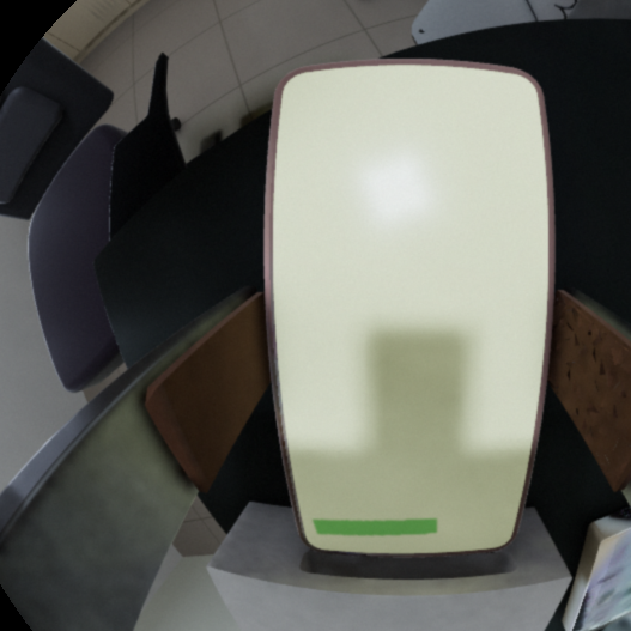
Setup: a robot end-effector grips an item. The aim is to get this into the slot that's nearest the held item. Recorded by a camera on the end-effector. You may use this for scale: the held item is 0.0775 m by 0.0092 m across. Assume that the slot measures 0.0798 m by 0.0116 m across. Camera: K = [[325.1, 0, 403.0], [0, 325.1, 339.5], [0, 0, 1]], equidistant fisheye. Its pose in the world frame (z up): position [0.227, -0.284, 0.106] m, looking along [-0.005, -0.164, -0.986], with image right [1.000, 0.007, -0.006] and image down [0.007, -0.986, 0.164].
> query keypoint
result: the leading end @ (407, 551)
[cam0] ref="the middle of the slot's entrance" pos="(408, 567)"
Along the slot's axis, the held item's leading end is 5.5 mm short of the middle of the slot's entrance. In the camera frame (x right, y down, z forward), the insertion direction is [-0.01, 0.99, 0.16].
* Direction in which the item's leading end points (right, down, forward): [0.00, 0.98, 0.19]

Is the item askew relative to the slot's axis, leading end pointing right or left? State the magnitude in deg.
0°

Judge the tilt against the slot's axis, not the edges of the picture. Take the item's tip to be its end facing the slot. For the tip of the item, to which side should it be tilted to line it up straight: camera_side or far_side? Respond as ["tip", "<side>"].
["tip", "camera_side"]

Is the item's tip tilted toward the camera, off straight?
No.

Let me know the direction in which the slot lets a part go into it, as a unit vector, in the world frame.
[0.00, -1.00, 0.00]

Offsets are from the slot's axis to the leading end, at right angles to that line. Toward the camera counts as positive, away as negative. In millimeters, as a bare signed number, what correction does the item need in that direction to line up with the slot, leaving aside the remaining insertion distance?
3.9
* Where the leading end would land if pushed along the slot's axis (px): (407, 560)
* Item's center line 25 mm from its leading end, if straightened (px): (408, 500)

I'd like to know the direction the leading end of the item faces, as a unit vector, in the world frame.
[0.01, -1.00, -0.03]

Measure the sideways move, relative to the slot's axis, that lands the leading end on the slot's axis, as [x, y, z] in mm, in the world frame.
[0.4, 0.0, 3.9]
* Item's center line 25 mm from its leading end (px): (408, 501)

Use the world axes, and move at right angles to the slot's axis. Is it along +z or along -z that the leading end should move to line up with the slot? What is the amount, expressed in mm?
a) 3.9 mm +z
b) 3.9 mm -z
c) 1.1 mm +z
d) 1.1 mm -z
a
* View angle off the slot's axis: 40°

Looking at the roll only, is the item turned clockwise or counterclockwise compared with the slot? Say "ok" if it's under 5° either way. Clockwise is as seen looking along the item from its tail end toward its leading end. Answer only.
ok

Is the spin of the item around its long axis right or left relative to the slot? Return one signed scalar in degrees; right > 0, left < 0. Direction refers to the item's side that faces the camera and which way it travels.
0
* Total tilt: 2°
